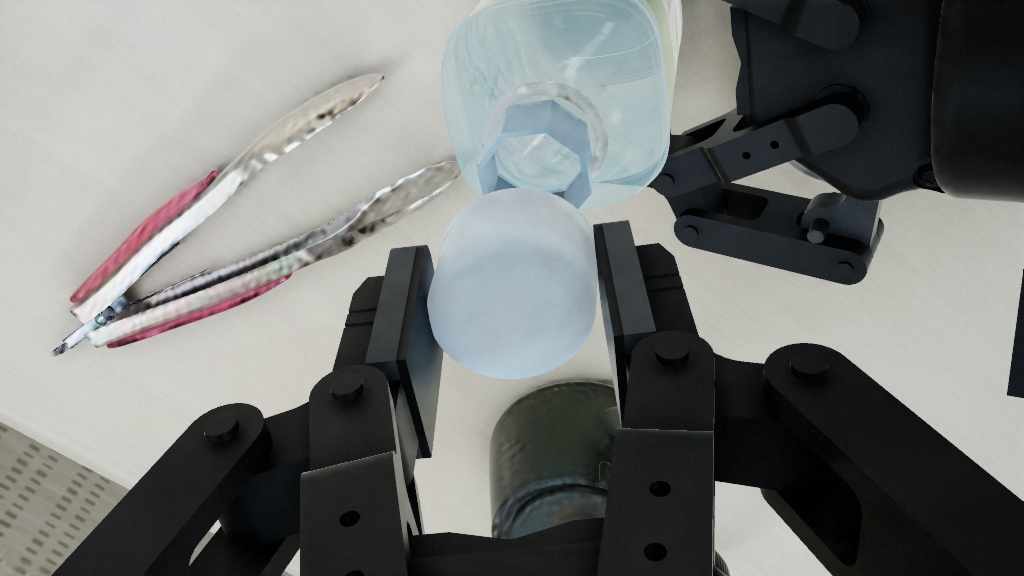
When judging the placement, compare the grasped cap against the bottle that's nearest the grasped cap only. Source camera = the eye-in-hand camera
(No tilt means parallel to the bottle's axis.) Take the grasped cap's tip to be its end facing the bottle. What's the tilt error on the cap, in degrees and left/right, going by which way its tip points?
6° left
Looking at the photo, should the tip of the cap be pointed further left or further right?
It should be pointed further right.
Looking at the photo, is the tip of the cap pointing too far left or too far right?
It's pointing too far left.
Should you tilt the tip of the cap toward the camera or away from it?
toward
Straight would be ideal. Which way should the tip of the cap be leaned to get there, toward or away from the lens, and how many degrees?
Toward the lens, 2°
